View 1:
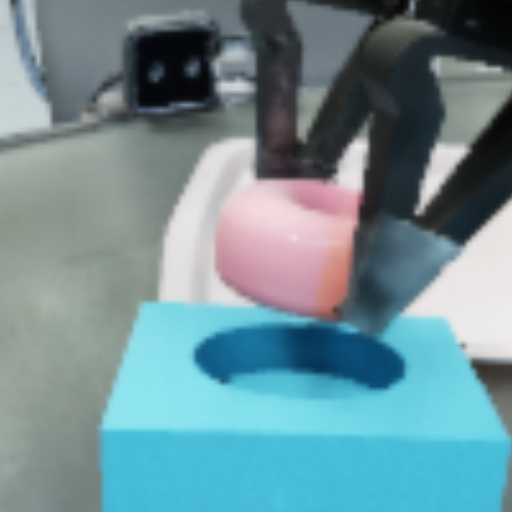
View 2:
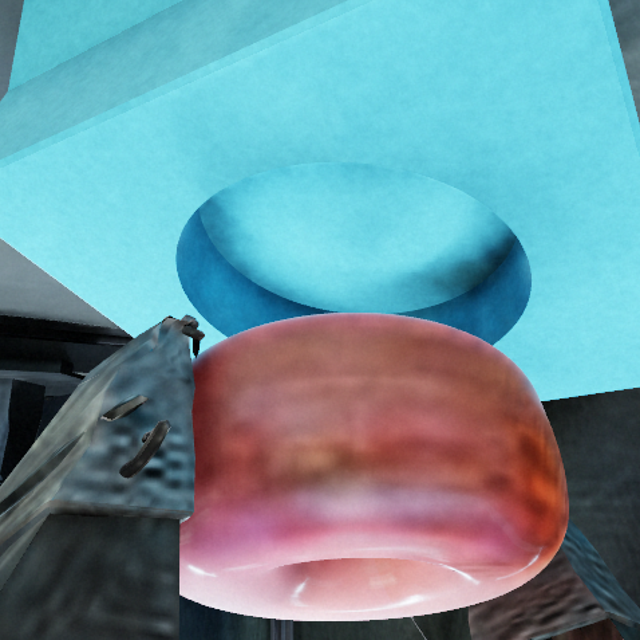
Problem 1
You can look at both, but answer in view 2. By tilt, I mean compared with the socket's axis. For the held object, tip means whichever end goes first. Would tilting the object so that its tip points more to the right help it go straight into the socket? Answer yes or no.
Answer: yes

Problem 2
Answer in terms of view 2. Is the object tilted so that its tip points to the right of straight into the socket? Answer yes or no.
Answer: no

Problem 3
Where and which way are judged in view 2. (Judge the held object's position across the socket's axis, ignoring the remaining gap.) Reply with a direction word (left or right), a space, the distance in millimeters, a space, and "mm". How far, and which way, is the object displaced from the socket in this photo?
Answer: right 0.8 mm
